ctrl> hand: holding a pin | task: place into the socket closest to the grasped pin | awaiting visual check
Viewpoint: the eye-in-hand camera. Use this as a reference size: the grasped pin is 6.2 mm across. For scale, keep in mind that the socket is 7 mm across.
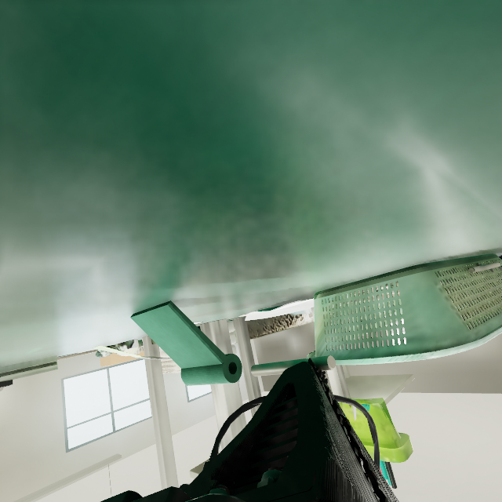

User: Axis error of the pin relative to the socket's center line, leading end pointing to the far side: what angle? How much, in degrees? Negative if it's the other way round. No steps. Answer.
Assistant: 8

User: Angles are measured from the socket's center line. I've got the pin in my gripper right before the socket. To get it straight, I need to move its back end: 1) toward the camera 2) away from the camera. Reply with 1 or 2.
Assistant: 2

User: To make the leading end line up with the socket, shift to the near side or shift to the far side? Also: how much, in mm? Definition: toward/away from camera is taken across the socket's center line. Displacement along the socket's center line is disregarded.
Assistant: Near side, 8 mm

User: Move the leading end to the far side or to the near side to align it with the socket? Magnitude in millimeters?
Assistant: Near side, 8 mm
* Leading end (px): (254, 370)
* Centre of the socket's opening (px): (232, 368)
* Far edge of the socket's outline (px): (236, 367)
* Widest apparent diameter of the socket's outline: 12 px
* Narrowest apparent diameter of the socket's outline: 8 px
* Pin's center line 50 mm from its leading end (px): (323, 363)
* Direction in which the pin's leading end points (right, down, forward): [-0.65, 0.34, 0.68]
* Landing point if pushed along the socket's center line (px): (242, 371)
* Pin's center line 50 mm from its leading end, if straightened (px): (331, 363)
